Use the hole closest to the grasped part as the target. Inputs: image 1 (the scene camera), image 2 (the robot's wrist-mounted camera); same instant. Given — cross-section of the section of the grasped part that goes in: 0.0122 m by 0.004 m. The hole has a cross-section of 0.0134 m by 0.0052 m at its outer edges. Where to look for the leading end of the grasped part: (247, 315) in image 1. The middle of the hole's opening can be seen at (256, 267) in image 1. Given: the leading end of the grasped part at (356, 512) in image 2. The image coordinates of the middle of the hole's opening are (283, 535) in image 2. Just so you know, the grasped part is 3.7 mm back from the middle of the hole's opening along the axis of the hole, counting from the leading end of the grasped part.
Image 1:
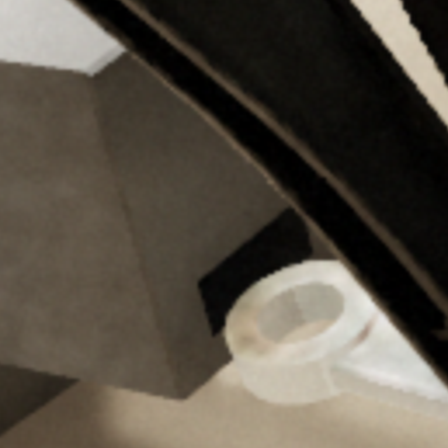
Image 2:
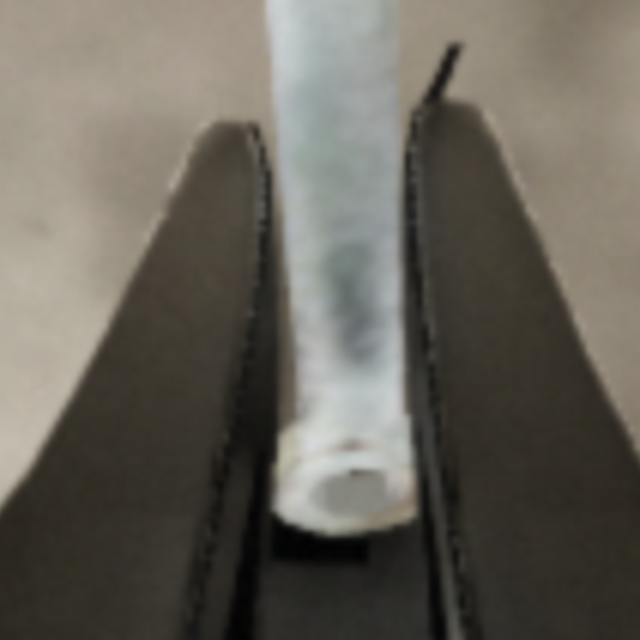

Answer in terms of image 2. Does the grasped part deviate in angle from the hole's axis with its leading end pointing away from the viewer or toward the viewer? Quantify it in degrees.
toward, 3 degrees
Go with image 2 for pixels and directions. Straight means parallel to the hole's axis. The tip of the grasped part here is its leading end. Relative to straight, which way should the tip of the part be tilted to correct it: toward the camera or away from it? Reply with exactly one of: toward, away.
away
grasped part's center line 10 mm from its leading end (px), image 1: (345, 342)
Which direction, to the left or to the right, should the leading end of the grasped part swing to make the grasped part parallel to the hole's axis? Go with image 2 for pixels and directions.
right
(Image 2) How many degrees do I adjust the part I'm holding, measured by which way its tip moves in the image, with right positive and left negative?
2°
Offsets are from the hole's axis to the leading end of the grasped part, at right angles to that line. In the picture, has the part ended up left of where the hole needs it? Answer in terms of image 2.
No
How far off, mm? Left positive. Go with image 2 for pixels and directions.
-5.8 mm
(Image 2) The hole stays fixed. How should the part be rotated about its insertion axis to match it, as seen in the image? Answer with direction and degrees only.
clockwise 9 degrees
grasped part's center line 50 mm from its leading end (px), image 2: (334, 76)
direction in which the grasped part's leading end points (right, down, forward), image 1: [-0.71, -0.20, 0.68]
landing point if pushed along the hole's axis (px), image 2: (358, 532)
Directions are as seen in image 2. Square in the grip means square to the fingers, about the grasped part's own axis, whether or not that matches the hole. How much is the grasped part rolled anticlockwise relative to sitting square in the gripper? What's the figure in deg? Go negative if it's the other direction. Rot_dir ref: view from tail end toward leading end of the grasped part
8
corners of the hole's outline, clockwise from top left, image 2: (201, 505), (370, 510), (368, 564), (194, 559)
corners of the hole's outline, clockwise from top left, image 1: (197, 281), (298, 198), (313, 252), (212, 337)
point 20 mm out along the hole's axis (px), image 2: (258, 414)
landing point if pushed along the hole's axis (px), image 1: (213, 308)
